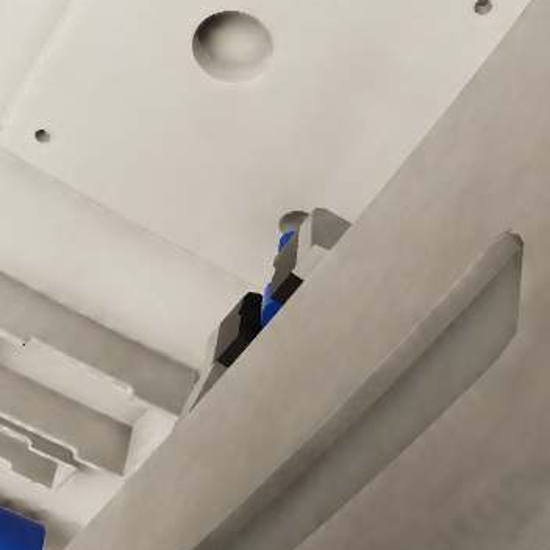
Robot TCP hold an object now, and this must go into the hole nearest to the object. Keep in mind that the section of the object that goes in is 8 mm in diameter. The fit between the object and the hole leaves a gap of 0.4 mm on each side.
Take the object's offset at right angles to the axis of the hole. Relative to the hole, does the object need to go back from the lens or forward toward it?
Back from the lens, 2.0 mm.
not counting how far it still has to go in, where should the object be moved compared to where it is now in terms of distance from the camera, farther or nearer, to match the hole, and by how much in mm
farther, 2.0 mm
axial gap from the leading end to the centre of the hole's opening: 0.93 cm
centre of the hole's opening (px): x=298, y=226
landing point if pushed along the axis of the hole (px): x=297, y=219
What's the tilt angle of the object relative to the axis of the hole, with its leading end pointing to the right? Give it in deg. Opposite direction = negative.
0
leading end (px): x=296, y=245
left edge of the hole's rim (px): x=279, y=225
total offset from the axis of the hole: 0.20 cm
